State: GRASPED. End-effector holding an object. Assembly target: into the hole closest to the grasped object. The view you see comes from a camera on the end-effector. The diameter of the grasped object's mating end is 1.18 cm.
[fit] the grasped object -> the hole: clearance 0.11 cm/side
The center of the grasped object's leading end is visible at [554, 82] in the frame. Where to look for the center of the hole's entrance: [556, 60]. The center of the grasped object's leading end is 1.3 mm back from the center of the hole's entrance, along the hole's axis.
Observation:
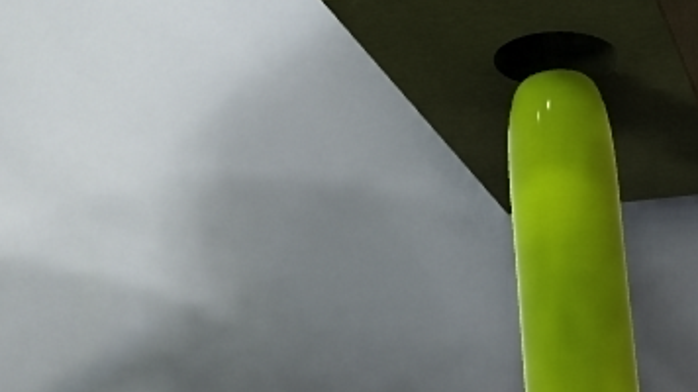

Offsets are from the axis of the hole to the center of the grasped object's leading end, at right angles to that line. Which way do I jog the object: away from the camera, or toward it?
toward
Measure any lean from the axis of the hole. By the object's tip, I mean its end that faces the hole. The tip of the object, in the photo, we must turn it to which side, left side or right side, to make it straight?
right
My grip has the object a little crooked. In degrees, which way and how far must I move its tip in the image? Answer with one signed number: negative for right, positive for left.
-4°
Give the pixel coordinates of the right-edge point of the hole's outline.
[620, 59]
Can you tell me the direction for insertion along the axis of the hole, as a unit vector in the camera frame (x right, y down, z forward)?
[-0.02, -0.95, 0.30]
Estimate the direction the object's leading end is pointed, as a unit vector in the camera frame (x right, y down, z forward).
[-0.09, -0.95, 0.31]
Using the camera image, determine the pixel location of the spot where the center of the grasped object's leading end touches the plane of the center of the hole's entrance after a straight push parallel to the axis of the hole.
[554, 71]
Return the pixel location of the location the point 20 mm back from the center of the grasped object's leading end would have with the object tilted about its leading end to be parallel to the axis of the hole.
[558, 252]
